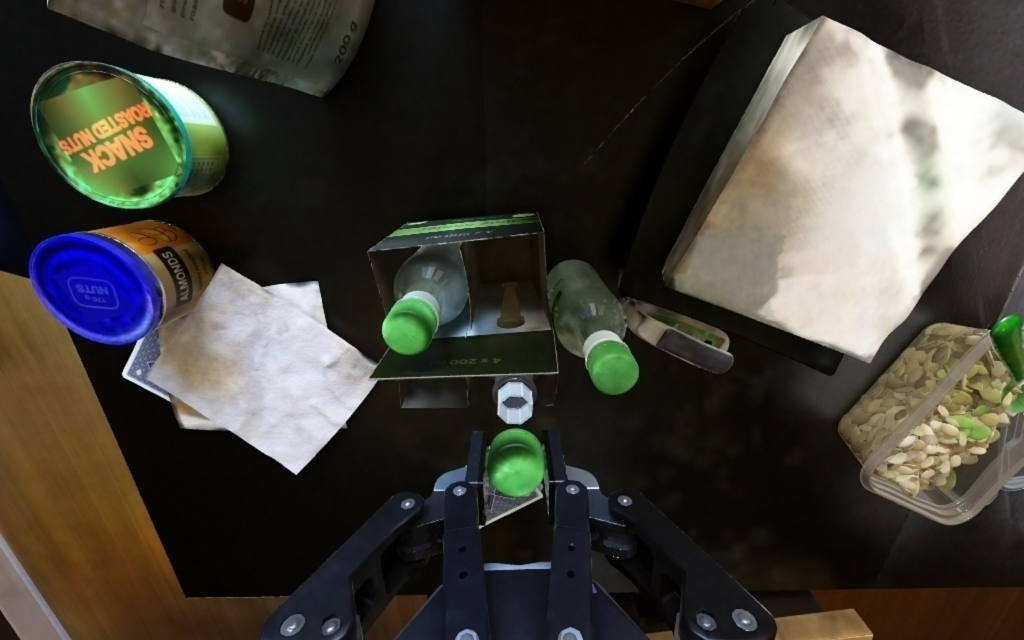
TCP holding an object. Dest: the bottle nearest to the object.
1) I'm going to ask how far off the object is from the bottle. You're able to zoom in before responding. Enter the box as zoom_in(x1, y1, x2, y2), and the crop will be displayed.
zoom_in(450, 360, 590, 500)
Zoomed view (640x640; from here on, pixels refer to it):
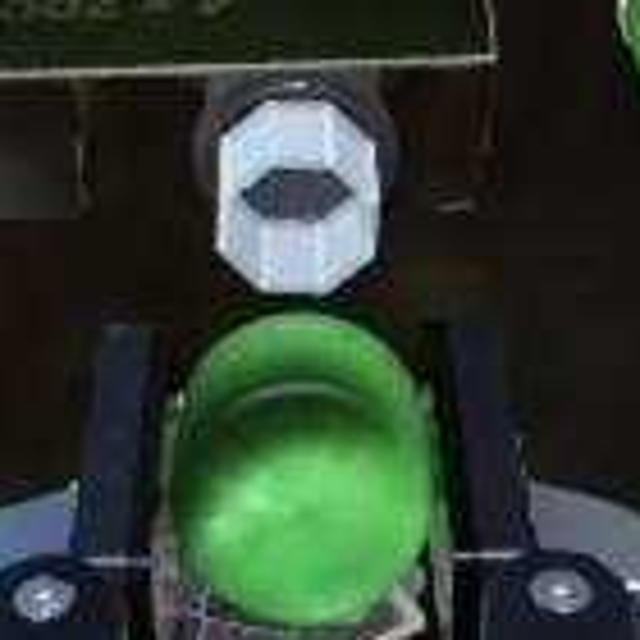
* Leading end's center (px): (301, 431)
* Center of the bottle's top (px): (297, 226)
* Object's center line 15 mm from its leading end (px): (302, 498)
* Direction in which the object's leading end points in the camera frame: [0.00, -0.11, 0.99]
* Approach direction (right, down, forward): [-0.01, -0.37, 0.93]
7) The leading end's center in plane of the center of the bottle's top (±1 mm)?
No
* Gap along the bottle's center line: 34.6 mm
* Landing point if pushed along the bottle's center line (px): (295, 238)
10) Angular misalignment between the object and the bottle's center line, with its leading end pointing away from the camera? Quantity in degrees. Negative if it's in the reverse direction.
15
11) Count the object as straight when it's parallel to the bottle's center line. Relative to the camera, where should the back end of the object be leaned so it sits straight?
Away from the camera
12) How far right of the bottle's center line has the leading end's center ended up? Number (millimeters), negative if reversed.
-0.3
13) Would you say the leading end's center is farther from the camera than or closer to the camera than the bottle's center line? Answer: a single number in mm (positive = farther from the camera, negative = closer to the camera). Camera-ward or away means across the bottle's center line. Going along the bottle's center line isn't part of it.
1.8
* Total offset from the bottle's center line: 1.8 mm
